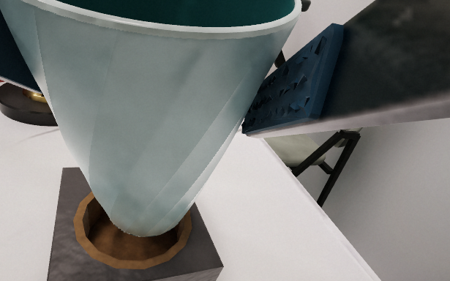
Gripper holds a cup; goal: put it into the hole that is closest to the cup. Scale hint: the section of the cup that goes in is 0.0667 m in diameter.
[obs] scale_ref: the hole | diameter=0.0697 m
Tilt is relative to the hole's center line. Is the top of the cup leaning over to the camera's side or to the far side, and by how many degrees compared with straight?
To the camera's side, 13.9 degrees.
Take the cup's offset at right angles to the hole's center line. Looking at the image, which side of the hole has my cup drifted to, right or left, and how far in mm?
Right, 6.3 mm
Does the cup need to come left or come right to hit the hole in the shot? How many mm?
Left, 6.3 mm
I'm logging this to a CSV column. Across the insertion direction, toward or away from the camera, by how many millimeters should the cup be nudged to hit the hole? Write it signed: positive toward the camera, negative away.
10.5
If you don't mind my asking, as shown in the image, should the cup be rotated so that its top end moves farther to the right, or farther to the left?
Its top end should move 2.8° farther to the right.
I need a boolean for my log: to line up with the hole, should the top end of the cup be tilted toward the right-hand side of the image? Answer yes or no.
yes
